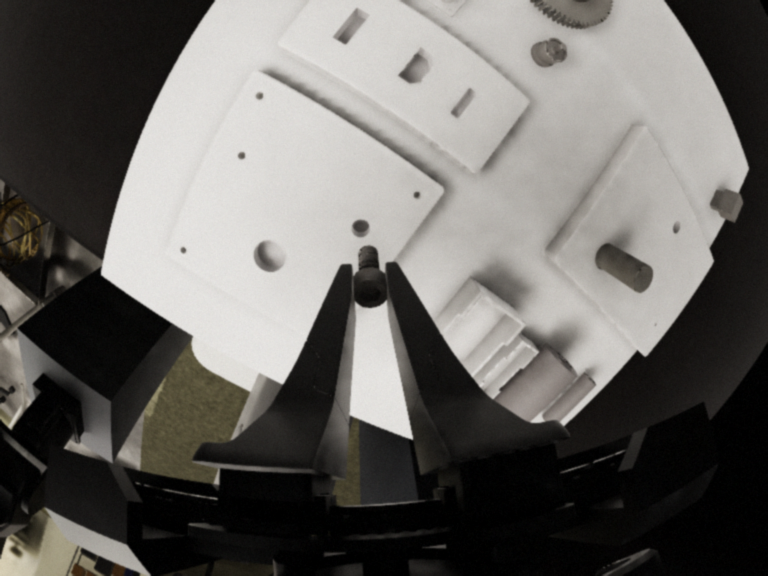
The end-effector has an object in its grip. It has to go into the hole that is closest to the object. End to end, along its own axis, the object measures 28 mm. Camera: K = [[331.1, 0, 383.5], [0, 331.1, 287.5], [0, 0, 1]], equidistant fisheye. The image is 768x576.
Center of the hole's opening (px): x=360, y=228
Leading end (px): x=368, y=253
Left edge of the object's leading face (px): x=358, y=253
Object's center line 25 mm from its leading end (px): x=370, y=289
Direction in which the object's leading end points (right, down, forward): [-0.07, -0.60, 0.80]

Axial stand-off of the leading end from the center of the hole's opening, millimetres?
Can't tell exactly from nearly end-on: roughly 19 to 36 mm. A look from the side would settle it.
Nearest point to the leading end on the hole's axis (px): x=360, y=244
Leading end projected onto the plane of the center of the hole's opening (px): x=366, y=235

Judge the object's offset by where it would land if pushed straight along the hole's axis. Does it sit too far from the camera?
Yes.

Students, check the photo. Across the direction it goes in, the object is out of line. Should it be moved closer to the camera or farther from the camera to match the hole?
Closer

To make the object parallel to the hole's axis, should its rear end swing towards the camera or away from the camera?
Towards
